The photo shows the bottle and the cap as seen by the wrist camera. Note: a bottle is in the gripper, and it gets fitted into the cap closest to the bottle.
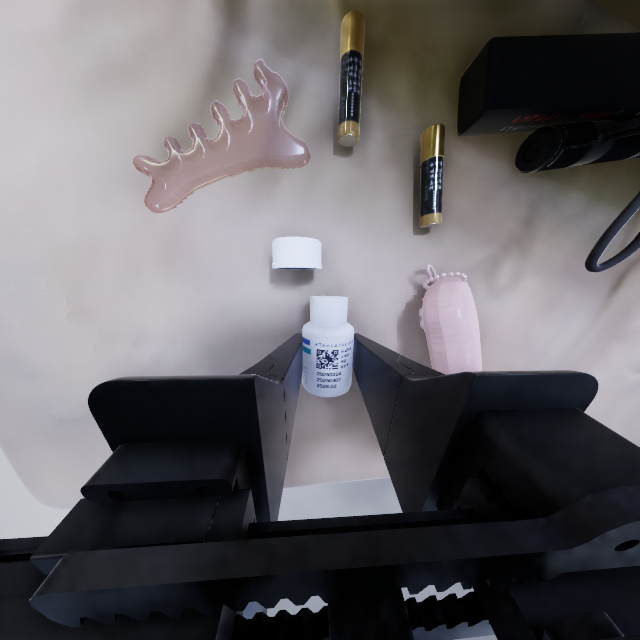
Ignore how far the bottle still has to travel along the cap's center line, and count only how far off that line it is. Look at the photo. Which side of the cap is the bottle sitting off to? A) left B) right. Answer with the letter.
B
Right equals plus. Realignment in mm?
-16.1 mm
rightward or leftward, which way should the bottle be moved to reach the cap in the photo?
leftward
